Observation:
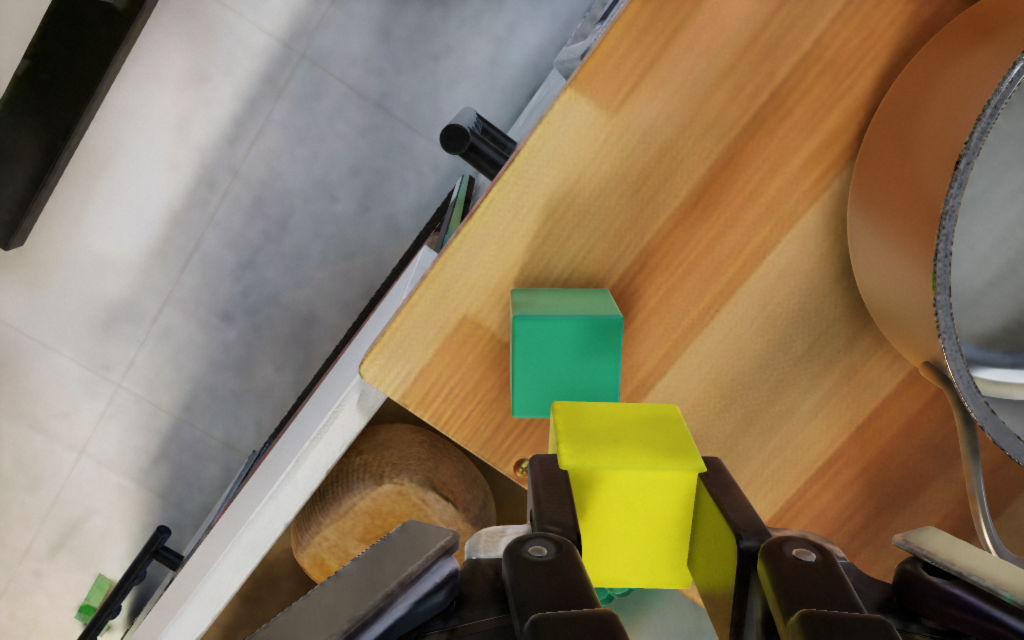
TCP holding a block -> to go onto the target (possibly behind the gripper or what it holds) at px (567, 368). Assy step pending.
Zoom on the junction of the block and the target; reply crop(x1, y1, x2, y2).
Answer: crop(410, 250, 800, 640)
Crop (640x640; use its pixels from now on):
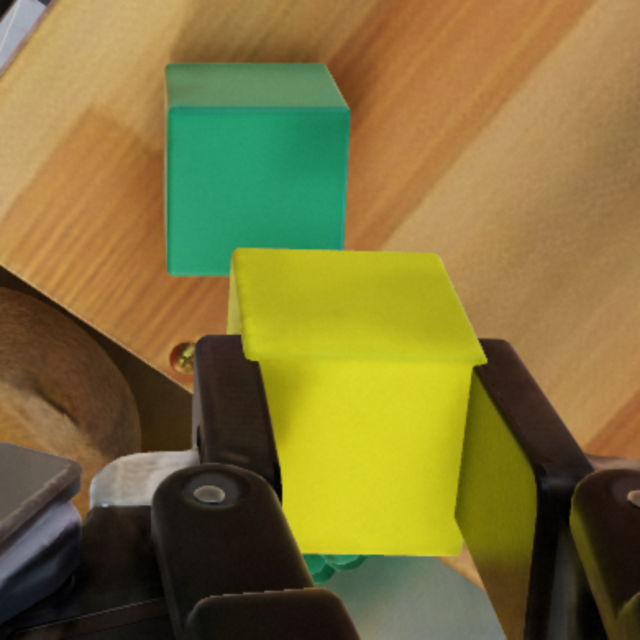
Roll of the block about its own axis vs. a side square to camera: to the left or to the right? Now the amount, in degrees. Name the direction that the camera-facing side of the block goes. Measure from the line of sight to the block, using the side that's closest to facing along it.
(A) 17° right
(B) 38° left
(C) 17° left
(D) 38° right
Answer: A
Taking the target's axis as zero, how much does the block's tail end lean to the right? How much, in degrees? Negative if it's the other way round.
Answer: -1
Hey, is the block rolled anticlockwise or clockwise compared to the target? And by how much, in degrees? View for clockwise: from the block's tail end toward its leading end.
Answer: 1° clockwise
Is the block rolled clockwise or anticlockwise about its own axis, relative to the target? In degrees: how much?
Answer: 1° clockwise
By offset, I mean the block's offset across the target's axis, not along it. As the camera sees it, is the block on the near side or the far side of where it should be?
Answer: the far side
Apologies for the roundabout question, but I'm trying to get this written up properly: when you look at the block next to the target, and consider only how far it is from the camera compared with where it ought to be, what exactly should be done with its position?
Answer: Move it closer to the camera
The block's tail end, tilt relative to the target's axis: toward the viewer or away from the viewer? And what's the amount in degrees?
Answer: 3° away
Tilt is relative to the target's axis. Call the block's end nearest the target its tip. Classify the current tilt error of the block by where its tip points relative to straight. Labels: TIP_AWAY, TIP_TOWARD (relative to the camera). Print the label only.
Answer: TIP_TOWARD
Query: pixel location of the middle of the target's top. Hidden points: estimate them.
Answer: [258, 194]
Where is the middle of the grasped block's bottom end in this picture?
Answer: [327, 339]
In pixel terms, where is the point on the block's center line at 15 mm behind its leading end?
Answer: [342, 396]
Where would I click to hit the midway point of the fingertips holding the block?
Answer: [349, 396]
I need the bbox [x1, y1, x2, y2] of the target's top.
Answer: [167, 109, 351, 277]
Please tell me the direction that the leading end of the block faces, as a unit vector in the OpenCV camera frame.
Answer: [-0.01, -0.35, 0.94]
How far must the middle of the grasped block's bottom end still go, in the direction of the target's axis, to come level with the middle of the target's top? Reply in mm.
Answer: 28.5 mm
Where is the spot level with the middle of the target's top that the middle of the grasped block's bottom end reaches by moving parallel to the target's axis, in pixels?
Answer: [303, 259]
